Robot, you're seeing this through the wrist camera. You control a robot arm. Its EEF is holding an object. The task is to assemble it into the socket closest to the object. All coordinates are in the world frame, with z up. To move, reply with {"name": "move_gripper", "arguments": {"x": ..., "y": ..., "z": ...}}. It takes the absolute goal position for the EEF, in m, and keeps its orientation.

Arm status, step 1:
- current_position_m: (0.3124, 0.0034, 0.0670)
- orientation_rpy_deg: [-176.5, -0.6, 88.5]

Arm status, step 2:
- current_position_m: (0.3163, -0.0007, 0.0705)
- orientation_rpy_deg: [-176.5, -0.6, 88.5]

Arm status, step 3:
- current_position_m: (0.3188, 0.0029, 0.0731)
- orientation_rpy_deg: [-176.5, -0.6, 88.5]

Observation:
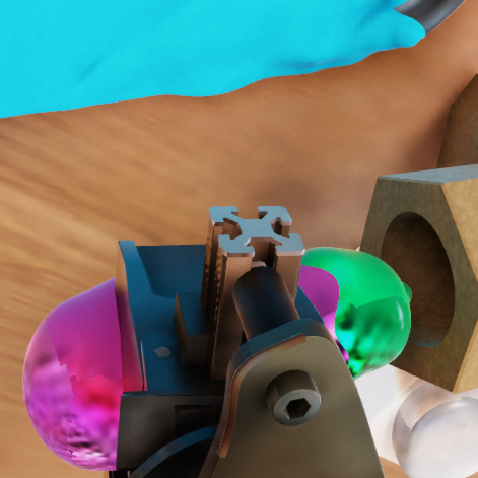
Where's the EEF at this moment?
(0.3188, 0.0029, 0.0731)
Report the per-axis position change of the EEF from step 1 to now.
(0.0064, -0.0005, 0.0061)
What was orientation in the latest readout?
[-176.5, -0.6, 88.5]
